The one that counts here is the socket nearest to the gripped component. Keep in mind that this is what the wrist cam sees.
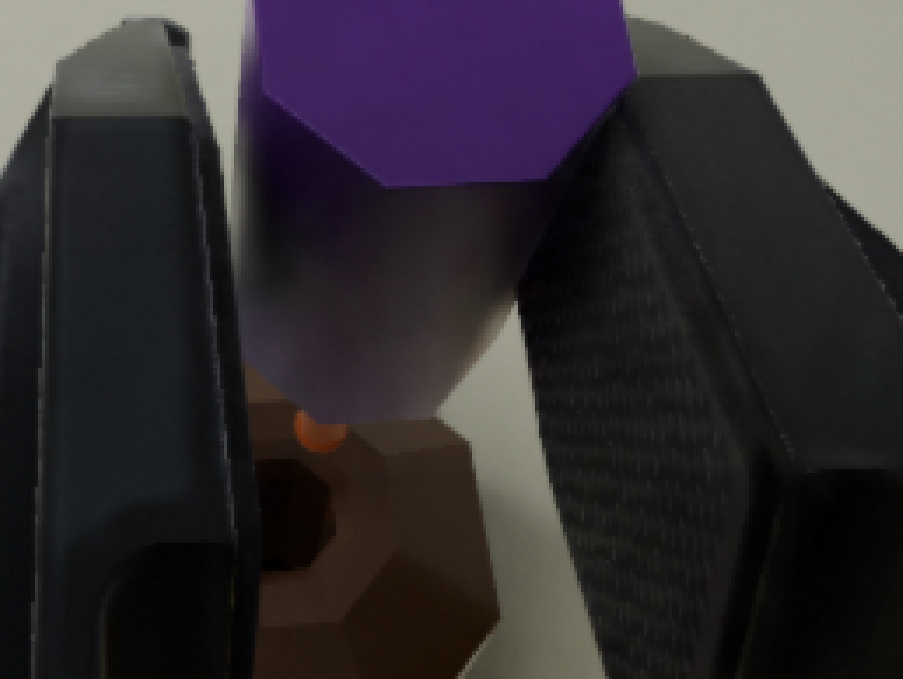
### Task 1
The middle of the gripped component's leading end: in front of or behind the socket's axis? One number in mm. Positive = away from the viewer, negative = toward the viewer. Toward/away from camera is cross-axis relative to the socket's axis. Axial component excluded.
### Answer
2
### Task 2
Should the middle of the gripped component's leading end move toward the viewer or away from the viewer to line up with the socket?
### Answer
Toward
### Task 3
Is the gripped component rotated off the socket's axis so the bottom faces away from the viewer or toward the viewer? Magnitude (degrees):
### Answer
Away, 4 degrees
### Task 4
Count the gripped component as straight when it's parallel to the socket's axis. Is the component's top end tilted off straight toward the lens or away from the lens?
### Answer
Toward the lens, 4 degrees.
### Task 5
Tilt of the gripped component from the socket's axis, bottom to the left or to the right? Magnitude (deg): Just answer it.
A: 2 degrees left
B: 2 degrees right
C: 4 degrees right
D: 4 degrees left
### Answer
A
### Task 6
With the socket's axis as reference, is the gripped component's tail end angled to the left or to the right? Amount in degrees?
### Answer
Right, 2 degrees
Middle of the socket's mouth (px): (279, 509)
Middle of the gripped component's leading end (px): (319, 433)
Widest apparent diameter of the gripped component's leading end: 49 px
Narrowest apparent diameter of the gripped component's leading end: 46 px
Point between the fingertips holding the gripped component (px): (373, 33)
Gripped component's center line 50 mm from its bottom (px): (381, 219)
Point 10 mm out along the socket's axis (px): (283, 477)
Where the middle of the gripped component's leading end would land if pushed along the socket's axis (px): (308, 492)
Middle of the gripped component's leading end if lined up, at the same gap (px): (286, 450)
